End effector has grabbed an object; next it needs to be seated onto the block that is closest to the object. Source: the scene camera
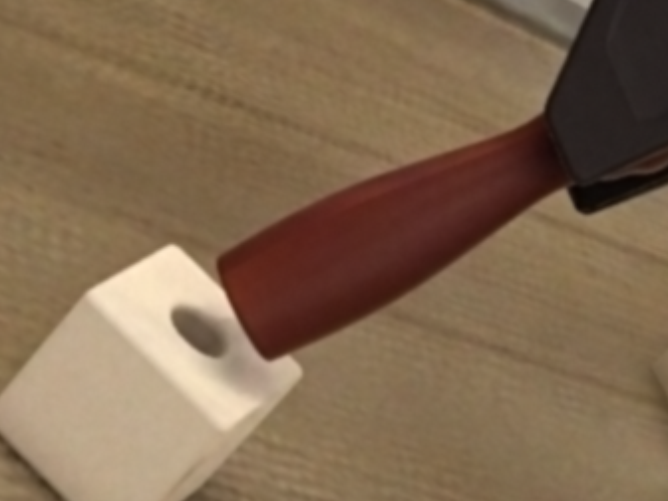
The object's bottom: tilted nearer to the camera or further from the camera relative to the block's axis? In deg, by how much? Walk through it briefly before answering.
If it were straight, the object would be seen about 63° from end-on
It's seen about 83° from end-on
Its tail end leans 83 - 63 = 20° further from the camera, so its bottom points nearer to the camera
=> Nearer, 20°
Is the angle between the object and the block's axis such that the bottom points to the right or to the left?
Left
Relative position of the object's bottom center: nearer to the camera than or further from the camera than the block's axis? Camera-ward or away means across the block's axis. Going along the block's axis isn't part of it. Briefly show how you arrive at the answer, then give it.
Bottom at [240, 310], block at [202, 330]
Gap along the axis ≈ 7.3 mm
Pushed straight on, it lands at [211, 343]
Its miss has a component of 3.7 px nearer to the camera
Scale that way ≈ 3.21 px/mm
Offset = 3.7 / 3.21 = 1.2 mm
=> Nearer
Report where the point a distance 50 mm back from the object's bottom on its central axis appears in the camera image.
[548, 157]
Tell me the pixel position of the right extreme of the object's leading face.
[267, 363]
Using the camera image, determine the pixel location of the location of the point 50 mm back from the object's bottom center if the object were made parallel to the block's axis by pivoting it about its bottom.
[458, 66]
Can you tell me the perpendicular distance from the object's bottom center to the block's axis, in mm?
2.6 mm
